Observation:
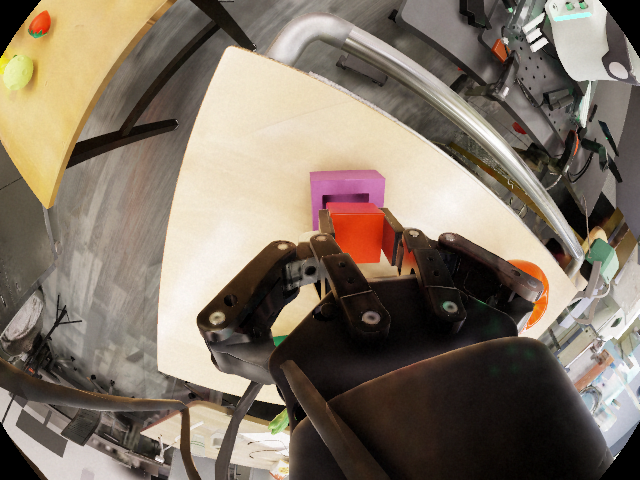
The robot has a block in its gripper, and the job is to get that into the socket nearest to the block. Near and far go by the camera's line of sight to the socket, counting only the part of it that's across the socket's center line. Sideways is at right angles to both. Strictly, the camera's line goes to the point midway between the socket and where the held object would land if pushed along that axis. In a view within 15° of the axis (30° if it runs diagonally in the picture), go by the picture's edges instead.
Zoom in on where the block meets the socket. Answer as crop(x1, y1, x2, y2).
crop(290, 150, 390, 250)
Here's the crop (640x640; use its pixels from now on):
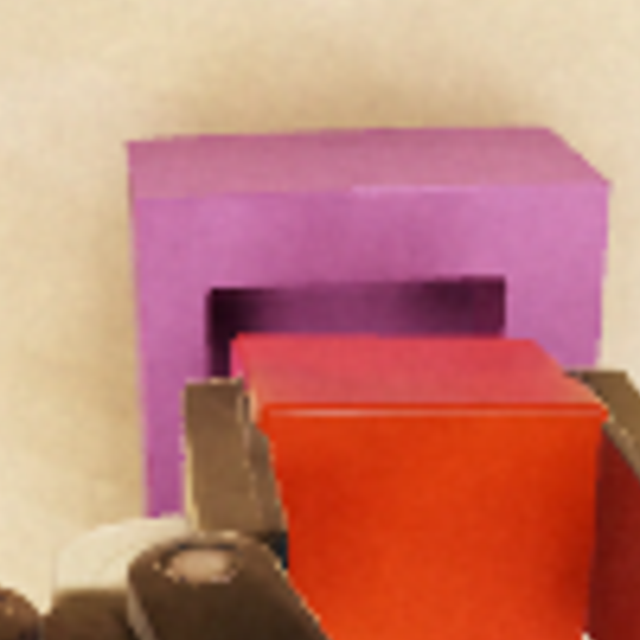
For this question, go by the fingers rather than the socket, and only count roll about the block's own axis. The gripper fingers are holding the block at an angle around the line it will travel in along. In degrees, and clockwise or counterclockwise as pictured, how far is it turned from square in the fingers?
2 degrees, clockwise
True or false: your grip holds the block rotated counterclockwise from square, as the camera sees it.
False
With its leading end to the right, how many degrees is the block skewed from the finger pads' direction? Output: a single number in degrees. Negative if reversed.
0
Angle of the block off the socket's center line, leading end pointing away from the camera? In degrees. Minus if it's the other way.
8
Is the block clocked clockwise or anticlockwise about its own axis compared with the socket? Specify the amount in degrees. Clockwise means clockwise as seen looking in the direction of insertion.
clockwise, 3°
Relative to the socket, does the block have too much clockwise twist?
Yes.
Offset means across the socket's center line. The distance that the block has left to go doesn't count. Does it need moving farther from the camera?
No.
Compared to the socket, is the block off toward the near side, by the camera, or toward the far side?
Toward the far side, 2.4 mm.
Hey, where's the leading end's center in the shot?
(378, 482)
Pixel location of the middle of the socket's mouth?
(356, 421)
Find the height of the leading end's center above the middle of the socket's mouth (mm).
11.0 mm
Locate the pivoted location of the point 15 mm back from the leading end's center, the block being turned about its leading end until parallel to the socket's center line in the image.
(405, 549)
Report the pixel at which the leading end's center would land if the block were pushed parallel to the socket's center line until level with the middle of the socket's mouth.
(361, 439)
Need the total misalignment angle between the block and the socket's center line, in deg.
8°
